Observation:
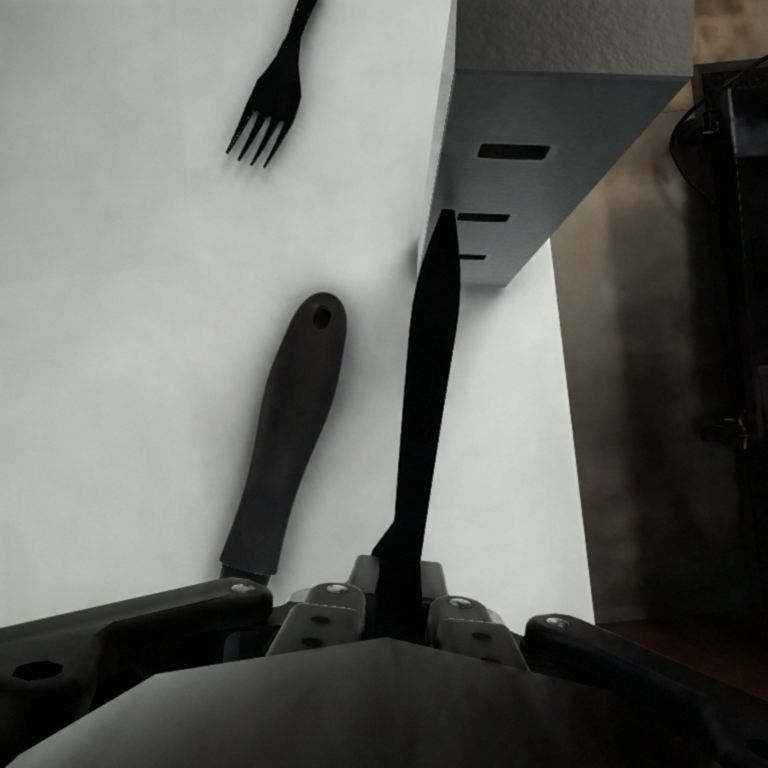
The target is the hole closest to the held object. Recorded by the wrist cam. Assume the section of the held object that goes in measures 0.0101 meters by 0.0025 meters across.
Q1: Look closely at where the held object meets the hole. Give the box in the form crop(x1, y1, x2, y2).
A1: crop(310, 130, 540, 360)
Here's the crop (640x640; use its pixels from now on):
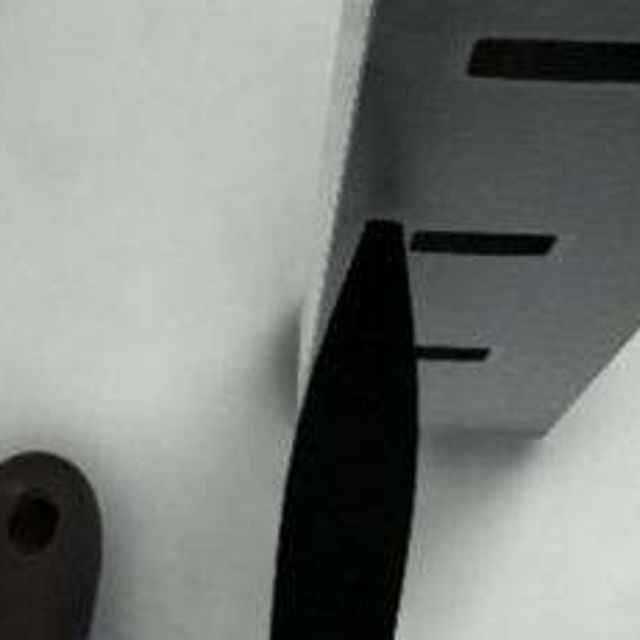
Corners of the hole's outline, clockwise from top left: (414, 229), (560, 234), (546, 258), (406, 253)
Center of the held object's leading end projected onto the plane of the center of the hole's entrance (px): (384, 209)
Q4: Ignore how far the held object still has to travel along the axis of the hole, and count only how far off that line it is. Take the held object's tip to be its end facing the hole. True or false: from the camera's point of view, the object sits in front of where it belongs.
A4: True
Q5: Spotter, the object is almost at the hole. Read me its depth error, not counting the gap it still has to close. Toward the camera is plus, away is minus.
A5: +10.9 mm
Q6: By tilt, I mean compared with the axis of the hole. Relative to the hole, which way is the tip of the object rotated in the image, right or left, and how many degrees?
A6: Right, 4 degrees
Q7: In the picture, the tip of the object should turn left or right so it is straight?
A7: left
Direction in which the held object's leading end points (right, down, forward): [0.12, -0.99, 0.05]
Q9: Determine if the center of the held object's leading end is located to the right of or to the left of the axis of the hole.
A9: Left
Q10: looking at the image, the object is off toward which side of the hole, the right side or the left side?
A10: the left side
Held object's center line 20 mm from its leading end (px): (361, 415)
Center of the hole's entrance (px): (481, 244)
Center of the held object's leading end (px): (384, 222)
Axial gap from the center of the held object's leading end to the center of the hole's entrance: 1.4 mm
